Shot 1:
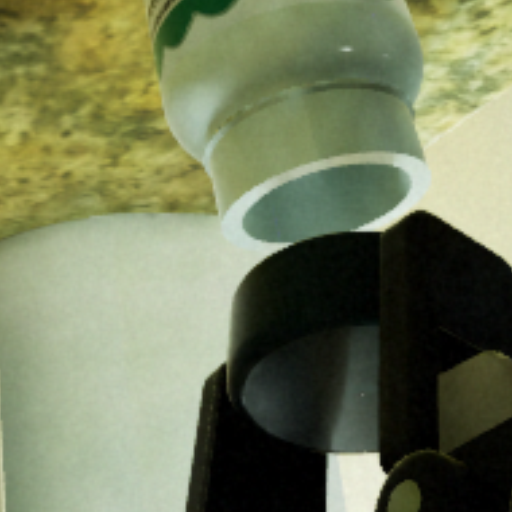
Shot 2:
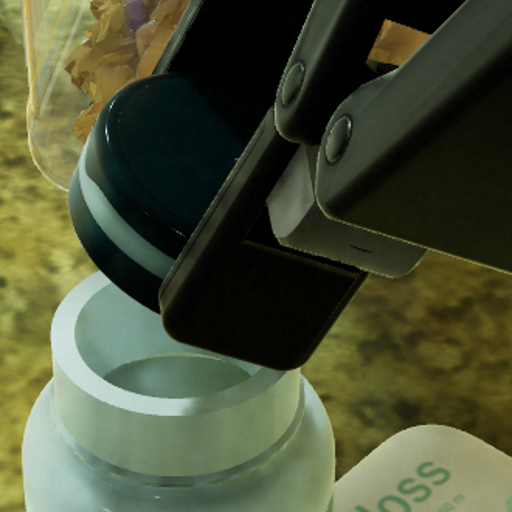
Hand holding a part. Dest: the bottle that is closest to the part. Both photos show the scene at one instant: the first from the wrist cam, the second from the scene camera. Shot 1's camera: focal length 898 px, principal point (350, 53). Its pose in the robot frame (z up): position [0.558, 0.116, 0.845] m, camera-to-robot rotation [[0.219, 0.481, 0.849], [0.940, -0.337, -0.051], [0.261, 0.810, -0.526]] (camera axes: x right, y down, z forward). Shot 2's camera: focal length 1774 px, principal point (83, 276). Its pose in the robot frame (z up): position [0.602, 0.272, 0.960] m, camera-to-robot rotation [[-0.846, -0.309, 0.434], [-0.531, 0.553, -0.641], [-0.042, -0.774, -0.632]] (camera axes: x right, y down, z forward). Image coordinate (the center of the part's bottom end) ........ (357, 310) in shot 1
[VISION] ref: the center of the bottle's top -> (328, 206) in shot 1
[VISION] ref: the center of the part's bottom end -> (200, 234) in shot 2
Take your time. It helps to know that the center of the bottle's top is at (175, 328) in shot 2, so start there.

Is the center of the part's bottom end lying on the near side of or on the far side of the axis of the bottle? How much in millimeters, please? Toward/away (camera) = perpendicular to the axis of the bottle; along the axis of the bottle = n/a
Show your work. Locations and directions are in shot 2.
Shot 2: leading end at (200, 234), bottle at (175, 328)
Shot 1: leading end at (357, 310), bottle at (328, 206)
Let g be the gap along the axis, d the offset away from shot 2's camera, and s the offset to the right in shot 2
s ≈ 3.7 mm
In shot 2 it looks 13.5 mm out along the axis: 0.75 g + 0.66 d - 0.01 s = 13.5
In shot 1 it looks 0.0 mm across the axis (right is positive): -0.79 d - 0.61 s = 0.0
Solving: g = 20.6 mm, d = -2.9 mm
=> Near side, 2.9 mm

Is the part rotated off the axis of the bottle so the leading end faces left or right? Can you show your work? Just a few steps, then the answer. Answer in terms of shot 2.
Leading end at (200, 234)
10 mm back along its center line: (225, 184)
If it were straight, that would be at (200, 178)
The difference has a component of 25.7 px right
At about 7.15 px/mm, that's 25.7 / 7.15 = 3.6 mm
Its rear end leans asin(3.6 / 10) = 21° that way, so its leading end points left
=> Left

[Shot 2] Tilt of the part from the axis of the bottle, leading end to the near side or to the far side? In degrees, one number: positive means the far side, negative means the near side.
3
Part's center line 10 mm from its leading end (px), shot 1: (360, 366)
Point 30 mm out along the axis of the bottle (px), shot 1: (375, 375)
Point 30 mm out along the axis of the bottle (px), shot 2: (173, 169)
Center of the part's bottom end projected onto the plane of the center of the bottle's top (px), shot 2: (200, 341)
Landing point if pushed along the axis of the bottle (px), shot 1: (325, 196)

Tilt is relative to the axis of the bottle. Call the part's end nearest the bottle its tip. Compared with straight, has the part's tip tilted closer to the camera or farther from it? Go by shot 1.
Farther from the camera.

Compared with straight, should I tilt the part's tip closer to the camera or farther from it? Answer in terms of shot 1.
Closer to the camera.
